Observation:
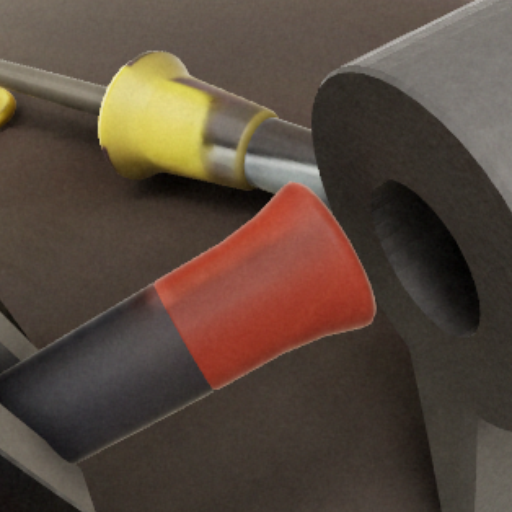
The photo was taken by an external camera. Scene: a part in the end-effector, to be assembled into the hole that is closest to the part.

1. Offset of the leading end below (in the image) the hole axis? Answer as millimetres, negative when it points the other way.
-5.5
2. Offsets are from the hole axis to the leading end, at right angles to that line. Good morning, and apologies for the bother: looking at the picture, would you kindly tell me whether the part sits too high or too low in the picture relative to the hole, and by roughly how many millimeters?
Too high, by 5.5 mm
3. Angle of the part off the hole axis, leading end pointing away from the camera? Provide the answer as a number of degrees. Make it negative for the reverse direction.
-5.2
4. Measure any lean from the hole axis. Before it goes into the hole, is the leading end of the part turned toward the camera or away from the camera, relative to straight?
toward
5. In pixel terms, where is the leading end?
(335, 249)
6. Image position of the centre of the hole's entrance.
(422, 260)
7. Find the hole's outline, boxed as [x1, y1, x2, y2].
[371, 179, 480, 337]
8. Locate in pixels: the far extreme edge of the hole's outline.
(395, 273)
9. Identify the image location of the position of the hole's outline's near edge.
(457, 243)
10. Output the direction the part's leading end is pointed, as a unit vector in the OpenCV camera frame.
[0.87, -0.49, -0.04]
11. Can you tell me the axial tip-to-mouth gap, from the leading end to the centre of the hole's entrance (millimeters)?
7.8 mm
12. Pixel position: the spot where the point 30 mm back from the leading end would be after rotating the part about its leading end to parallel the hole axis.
(71, 400)
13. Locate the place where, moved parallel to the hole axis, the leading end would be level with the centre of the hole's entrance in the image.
(397, 213)
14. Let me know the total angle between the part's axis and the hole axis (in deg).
5.3°
